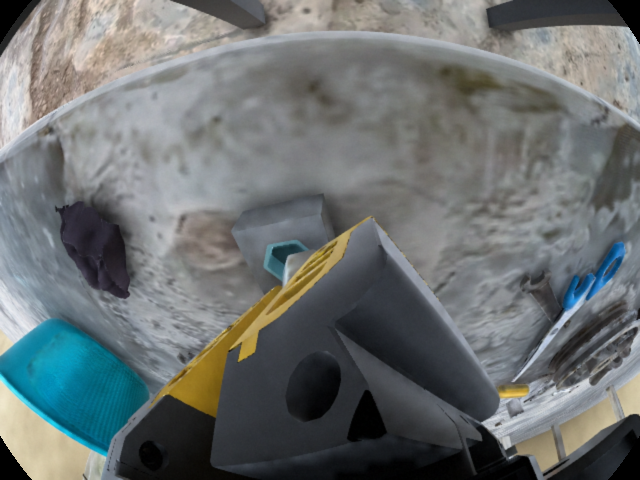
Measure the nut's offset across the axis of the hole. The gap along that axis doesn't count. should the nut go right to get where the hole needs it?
no
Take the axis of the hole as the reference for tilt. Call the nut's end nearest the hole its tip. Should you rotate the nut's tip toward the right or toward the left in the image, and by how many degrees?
Toward the right, 9°
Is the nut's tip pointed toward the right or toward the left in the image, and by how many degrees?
Toward the left, 9°
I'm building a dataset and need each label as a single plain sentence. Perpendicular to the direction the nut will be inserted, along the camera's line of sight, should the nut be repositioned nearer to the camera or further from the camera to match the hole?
It should be repositioned further from the camera.
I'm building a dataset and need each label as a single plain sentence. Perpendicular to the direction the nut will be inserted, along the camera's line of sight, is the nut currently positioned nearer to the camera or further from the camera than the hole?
It is positioned nearer to the camera.
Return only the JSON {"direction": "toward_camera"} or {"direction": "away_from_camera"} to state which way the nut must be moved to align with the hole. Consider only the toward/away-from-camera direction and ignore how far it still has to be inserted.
{"direction": "away_from_camera"}
